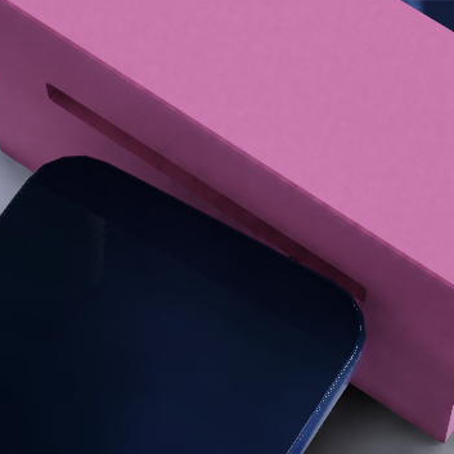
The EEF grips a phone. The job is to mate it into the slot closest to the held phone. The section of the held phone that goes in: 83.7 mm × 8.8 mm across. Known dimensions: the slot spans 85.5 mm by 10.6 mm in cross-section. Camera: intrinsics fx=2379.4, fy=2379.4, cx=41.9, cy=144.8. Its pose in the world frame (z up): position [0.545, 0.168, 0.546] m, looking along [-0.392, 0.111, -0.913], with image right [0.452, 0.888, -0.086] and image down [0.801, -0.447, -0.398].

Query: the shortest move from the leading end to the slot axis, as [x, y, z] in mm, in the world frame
[-7.1, -3.5, 0.9]

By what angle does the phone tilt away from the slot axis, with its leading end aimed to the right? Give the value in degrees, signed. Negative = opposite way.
-2

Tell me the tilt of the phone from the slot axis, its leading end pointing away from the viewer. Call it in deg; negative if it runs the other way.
7

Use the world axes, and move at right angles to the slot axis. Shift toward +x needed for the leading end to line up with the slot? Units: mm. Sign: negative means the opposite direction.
-7.1

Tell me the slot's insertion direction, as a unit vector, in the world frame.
[-0.44, 0.90, 0.00]

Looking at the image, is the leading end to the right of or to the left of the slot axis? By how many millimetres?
7.9 mm right

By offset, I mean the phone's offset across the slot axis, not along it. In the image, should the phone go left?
Yes

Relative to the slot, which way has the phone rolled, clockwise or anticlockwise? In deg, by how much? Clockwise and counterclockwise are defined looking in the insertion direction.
4° anticlockwise

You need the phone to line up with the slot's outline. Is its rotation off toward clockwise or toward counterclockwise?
It's off toward counterclockwise.

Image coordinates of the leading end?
[219, 226]

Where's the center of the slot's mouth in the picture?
[202, 190]

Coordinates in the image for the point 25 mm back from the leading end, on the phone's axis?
[158, 314]

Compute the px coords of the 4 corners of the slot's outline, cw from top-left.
[44, 79], [366, 287], [365, 304], [48, 99]

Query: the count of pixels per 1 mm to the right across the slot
4.6

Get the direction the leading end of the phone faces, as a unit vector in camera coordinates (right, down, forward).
[0.55, -0.74, 0.39]

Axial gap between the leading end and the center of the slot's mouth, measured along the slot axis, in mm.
4.6 mm

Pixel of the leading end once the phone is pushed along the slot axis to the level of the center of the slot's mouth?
[231, 210]
